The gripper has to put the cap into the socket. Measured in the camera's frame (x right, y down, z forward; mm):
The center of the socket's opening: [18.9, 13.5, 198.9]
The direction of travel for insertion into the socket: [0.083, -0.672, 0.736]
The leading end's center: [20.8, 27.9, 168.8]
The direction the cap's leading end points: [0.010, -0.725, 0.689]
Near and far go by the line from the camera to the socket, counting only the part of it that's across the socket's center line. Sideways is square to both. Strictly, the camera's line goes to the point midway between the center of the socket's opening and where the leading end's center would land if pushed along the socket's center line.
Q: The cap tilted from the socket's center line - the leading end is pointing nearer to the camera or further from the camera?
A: Nearer
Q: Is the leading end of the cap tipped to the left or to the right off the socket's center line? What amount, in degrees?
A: 4 deg left
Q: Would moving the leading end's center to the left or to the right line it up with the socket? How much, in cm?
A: 0.5 cm left
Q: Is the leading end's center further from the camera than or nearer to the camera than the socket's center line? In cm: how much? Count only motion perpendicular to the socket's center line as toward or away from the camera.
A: 0.9 cm nearer
